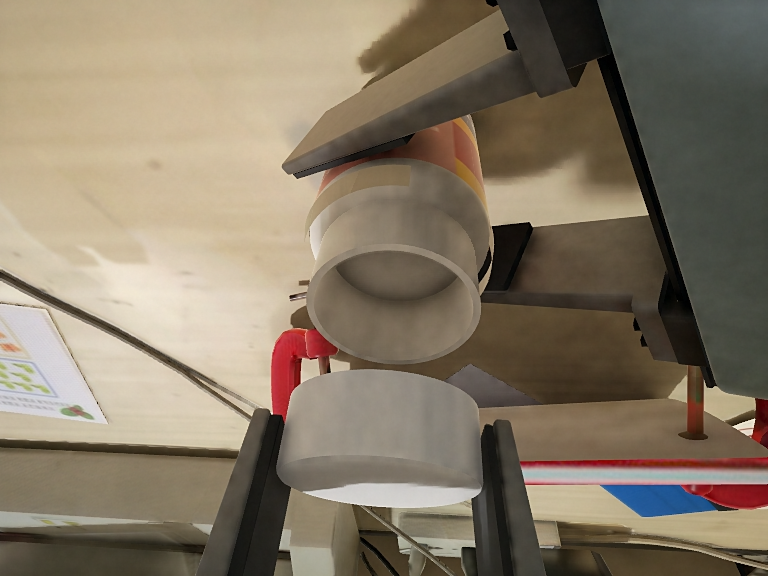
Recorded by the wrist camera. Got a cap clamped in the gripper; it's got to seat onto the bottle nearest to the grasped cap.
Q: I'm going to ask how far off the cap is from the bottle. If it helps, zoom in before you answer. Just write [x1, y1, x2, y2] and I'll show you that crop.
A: [220, 140, 570, 490]
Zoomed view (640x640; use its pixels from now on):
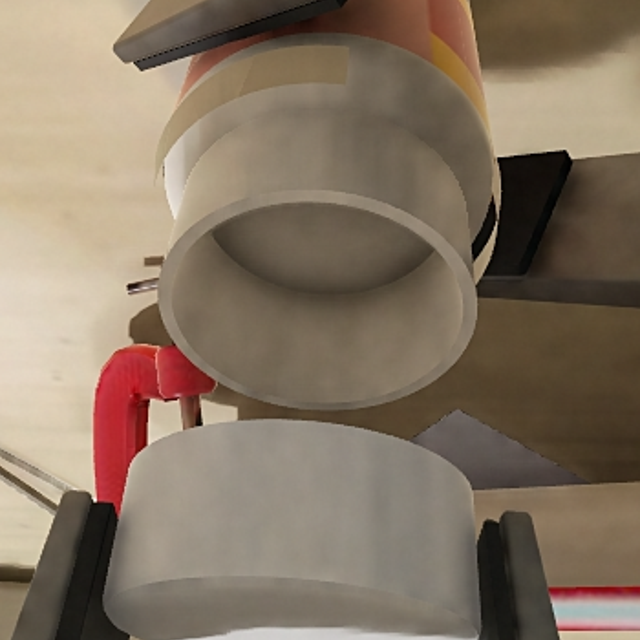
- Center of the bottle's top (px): (315, 316)
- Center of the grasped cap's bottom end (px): (299, 496)
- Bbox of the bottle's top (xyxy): [156, 189, 477, 413]
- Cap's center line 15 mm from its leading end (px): (292, 598)
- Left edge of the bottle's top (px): (155, 303)
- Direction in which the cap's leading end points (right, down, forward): [0.07, -0.80, 0.60]
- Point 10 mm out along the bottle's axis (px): (311, 369)
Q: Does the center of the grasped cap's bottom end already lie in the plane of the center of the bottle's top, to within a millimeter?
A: No
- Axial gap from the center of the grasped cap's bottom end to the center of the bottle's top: 15.1 mm
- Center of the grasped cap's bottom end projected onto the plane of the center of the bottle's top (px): (305, 416)
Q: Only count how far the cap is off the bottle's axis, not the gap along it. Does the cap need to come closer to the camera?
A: Yes.
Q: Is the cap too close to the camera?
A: No.
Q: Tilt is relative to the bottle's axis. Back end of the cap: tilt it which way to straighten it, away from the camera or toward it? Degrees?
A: Toward the camera, 9°
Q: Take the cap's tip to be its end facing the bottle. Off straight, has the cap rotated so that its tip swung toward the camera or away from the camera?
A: Toward the camera
